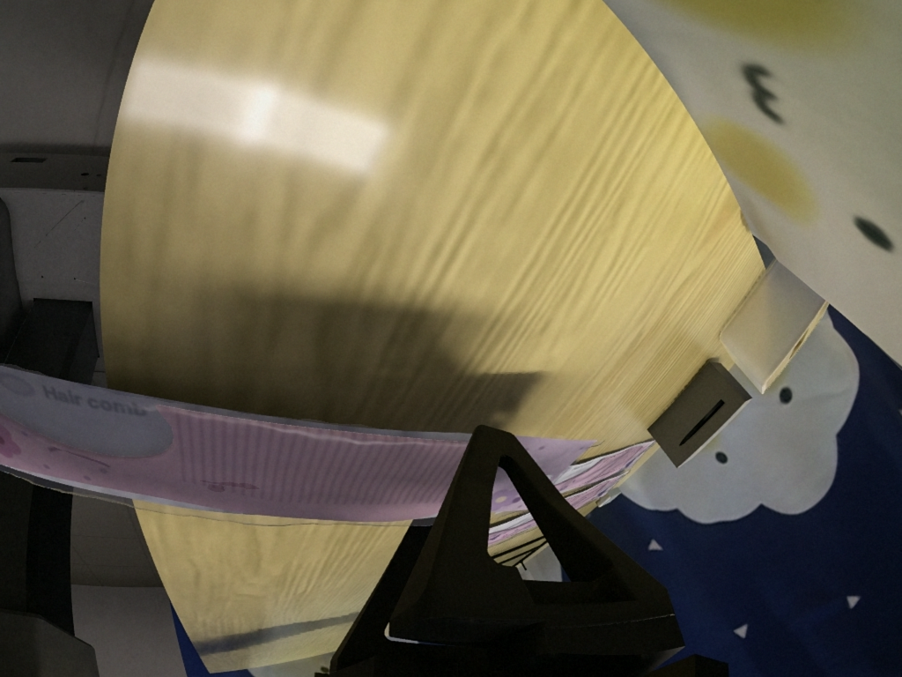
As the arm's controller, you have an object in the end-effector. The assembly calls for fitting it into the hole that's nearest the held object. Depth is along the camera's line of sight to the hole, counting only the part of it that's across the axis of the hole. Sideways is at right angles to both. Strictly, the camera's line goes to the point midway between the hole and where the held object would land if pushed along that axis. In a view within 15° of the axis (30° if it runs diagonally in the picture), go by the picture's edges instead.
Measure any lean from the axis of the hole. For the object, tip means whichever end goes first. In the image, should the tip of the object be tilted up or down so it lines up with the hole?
up
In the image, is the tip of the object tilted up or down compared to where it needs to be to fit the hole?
down
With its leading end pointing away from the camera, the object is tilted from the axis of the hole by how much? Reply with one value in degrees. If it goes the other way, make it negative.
-6
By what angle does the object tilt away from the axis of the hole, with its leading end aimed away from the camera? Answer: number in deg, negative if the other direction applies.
-6
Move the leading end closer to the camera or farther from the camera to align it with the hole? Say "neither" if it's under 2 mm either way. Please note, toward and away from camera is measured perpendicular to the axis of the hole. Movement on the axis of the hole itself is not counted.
neither
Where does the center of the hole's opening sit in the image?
(700, 423)
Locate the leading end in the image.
(562, 478)
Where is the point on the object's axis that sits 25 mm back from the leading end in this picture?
(523, 482)
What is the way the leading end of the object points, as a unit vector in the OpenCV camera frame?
[0.87, 0.15, 0.48]
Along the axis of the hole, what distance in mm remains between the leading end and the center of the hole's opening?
Hard to tell at this size: about 228 to 271 mm. A closer look would settle it.
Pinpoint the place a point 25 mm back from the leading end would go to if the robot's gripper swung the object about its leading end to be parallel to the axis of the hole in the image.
(528, 489)
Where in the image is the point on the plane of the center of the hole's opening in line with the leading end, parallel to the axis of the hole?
(701, 423)
